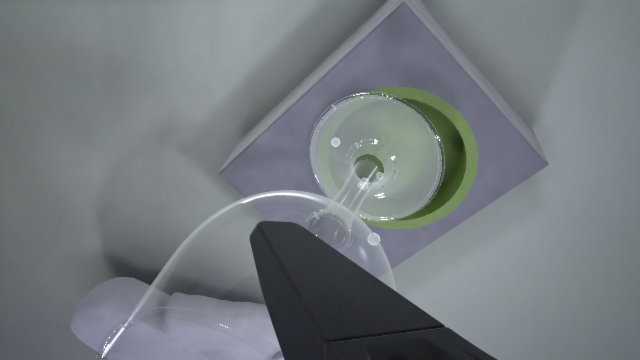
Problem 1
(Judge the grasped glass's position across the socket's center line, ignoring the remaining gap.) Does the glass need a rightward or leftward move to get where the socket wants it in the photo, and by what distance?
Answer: Rightward, 8.8 mm
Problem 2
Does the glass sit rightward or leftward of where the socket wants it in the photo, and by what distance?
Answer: Leftward, 8.8 mm
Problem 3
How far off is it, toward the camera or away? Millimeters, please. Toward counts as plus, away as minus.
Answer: +3.4 mm
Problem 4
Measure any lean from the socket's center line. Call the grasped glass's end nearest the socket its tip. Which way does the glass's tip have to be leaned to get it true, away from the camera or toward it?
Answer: Toward
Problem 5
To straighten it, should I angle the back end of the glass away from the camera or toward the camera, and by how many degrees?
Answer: Away from the camera, 4 degrees
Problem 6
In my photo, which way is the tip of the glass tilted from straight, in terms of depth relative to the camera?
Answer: Away from the camera
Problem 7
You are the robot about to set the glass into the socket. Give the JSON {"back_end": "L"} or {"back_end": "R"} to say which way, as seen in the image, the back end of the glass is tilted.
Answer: {"back_end": "L"}
